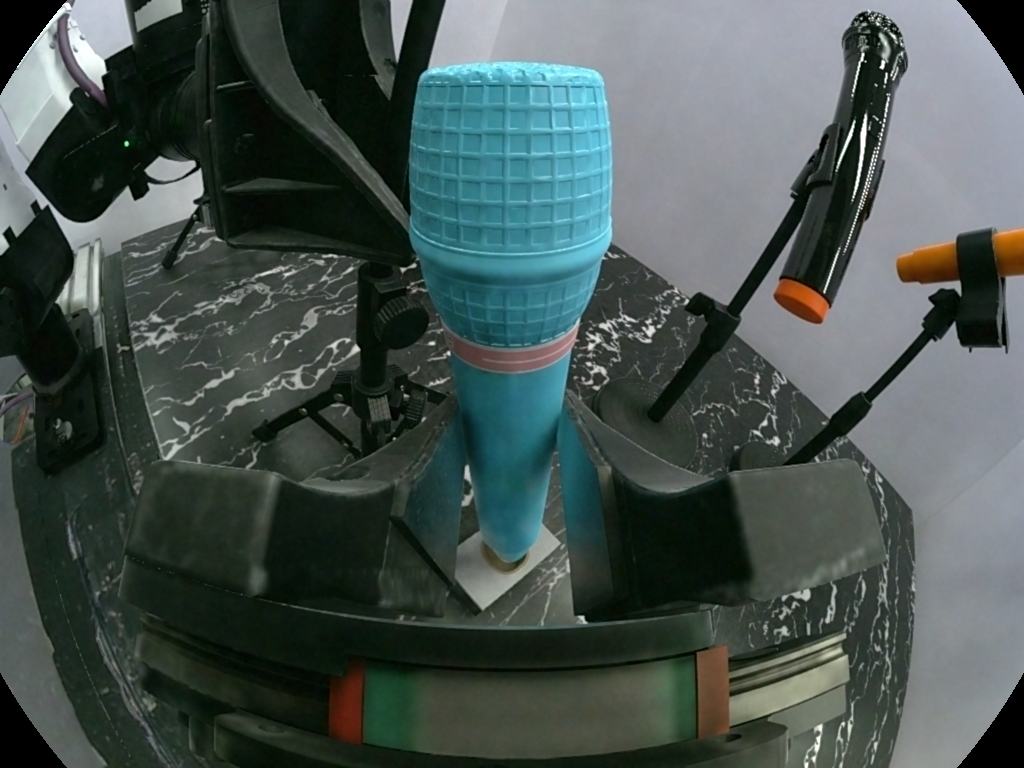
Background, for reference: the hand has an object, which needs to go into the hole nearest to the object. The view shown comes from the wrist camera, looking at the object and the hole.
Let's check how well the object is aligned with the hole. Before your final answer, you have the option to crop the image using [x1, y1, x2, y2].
[480, 470, 610, 600]
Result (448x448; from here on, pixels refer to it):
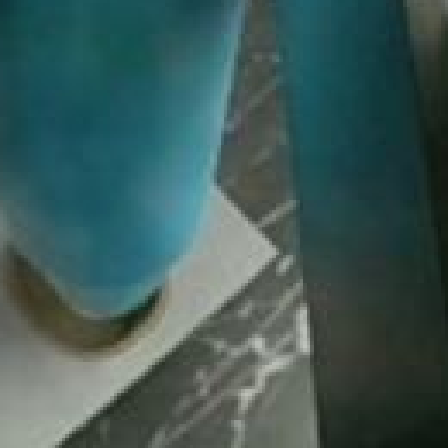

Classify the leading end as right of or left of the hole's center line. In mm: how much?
right, 0.4 mm

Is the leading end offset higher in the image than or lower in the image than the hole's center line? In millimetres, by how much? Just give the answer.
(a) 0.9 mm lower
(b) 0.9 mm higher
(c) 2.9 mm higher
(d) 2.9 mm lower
d

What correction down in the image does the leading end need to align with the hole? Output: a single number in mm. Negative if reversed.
-2.9

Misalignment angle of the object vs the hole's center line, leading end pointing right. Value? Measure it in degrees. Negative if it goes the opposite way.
16

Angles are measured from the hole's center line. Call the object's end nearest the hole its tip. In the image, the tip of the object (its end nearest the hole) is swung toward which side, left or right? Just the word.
right

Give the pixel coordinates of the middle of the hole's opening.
(86, 279)

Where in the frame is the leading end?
(103, 276)

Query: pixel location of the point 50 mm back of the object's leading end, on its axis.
(104, 157)

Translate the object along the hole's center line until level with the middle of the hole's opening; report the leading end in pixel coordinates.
(88, 293)

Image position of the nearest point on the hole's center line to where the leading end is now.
(101, 261)

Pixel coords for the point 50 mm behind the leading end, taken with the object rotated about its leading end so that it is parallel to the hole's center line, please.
(196, 165)
